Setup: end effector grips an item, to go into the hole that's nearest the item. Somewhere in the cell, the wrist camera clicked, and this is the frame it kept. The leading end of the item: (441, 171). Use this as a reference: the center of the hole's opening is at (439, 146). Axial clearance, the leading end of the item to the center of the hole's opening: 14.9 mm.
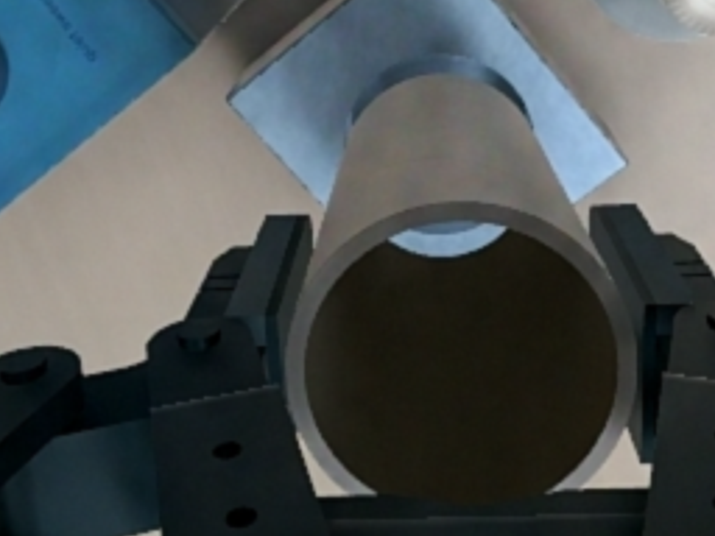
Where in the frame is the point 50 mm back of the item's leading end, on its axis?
(448, 246)
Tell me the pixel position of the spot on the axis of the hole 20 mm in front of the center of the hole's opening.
(440, 176)
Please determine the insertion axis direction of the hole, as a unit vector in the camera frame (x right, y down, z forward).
[0.01, -0.26, 0.97]
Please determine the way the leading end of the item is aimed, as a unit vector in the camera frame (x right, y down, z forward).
[0.01, -0.16, 0.99]
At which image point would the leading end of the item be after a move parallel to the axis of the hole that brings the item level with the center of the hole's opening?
(440, 149)
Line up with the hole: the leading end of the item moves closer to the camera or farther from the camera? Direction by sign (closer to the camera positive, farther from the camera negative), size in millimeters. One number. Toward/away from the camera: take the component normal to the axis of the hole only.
0.8
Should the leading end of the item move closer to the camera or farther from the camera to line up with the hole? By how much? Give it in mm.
Closer, 0.8 mm
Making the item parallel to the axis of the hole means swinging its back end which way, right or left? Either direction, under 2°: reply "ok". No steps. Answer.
ok
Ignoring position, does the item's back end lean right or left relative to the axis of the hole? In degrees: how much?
Right, 1°
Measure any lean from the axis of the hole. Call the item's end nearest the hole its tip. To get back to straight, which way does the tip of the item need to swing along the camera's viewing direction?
Toward the camera
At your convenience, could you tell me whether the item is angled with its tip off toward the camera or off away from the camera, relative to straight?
Away
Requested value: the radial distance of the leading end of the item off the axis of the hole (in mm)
0.9 mm
